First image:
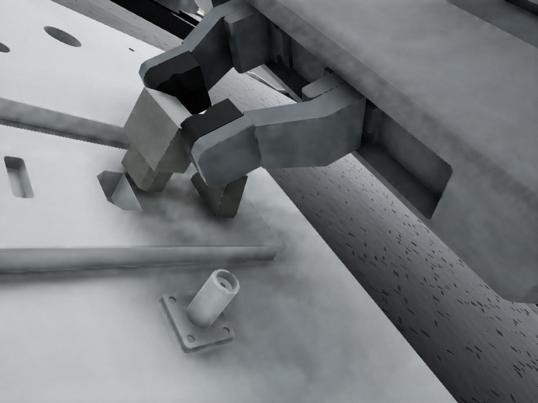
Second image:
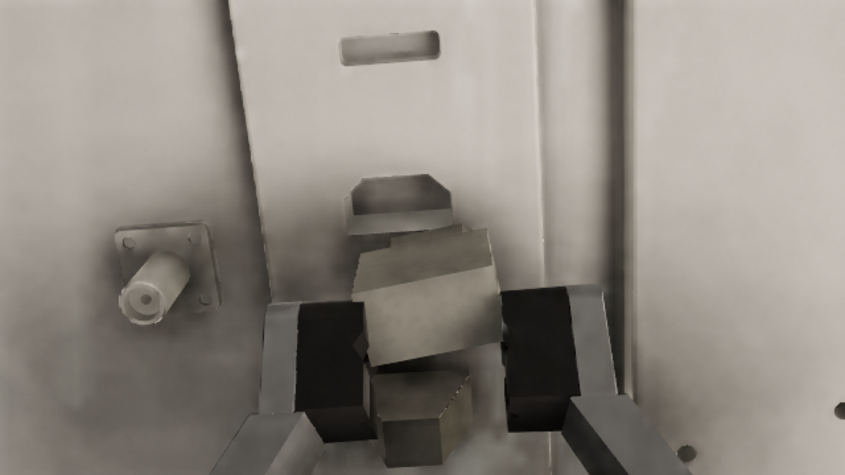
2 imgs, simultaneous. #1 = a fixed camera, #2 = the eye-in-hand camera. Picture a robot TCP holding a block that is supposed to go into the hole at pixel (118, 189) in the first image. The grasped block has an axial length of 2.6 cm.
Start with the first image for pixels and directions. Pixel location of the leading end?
(139, 175)
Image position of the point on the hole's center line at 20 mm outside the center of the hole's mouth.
(144, 138)
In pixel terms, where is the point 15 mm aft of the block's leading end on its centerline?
(160, 139)
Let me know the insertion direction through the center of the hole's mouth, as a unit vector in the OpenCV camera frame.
[-0.55, 0.74, 0.40]
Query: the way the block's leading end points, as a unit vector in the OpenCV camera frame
[-0.56, 0.73, 0.39]
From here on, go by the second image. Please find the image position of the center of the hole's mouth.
(398, 204)
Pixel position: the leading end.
(431, 251)
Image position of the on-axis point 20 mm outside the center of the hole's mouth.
(392, 243)
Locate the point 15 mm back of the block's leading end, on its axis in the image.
(431, 286)
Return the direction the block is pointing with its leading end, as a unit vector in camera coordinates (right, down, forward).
[0.02, -0.35, 0.94]
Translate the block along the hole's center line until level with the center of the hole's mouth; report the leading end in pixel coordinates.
(431, 246)
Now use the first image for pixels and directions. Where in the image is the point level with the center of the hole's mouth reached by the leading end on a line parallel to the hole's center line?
(136, 181)
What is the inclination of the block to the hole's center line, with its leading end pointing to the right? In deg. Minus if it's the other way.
-1
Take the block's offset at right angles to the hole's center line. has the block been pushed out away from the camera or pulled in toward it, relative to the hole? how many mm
pushed out away from the camera, 9 mm
